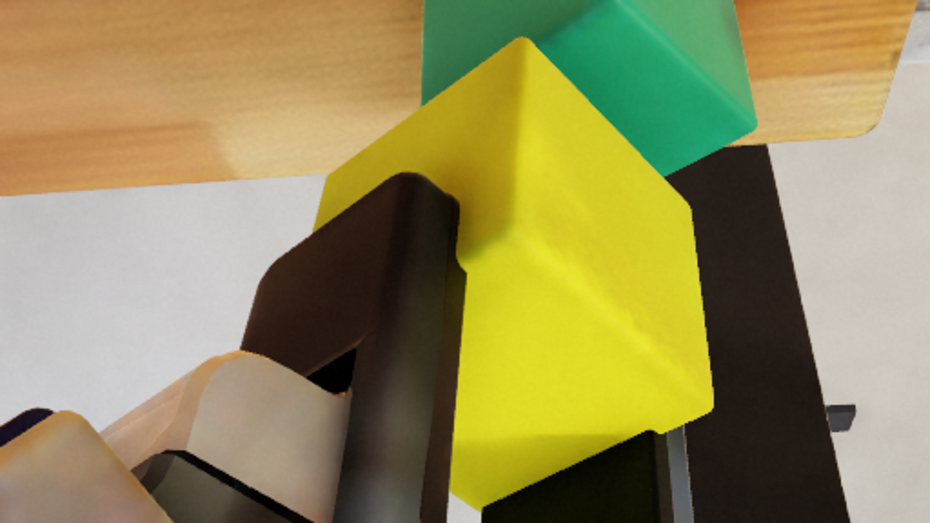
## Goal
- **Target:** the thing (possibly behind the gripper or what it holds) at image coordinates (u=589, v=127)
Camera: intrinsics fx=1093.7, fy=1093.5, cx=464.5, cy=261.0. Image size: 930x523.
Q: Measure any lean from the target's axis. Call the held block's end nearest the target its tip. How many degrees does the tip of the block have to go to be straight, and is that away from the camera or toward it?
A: 12.7°, toward the camera
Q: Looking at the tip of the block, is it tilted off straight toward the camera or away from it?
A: Away
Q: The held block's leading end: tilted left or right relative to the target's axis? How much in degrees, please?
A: 2.7° right
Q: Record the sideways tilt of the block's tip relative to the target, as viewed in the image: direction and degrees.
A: Right, 2.7°
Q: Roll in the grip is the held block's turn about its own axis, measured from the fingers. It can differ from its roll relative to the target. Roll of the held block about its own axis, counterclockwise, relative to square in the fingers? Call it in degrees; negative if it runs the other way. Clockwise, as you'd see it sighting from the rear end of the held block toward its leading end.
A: -0.6
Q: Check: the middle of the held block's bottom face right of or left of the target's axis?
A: Left
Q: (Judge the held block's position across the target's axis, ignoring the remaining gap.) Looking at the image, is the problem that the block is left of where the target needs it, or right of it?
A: It's left of it.
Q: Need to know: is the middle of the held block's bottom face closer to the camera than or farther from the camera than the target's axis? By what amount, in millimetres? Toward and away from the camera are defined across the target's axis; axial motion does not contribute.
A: 3.4 mm closer
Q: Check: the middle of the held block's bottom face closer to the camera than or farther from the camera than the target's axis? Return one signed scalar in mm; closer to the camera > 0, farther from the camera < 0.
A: 3.4
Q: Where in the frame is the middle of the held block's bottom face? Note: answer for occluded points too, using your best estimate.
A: x=507, y=189
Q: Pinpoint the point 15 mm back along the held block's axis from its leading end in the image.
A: x=501, y=285
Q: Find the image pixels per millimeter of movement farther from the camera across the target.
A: 5.5
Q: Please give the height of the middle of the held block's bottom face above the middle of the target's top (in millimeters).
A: 11.1
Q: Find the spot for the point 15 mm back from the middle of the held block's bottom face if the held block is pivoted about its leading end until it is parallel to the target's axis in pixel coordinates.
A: x=511, y=305
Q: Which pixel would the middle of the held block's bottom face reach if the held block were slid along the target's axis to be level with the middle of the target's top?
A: x=505, y=114
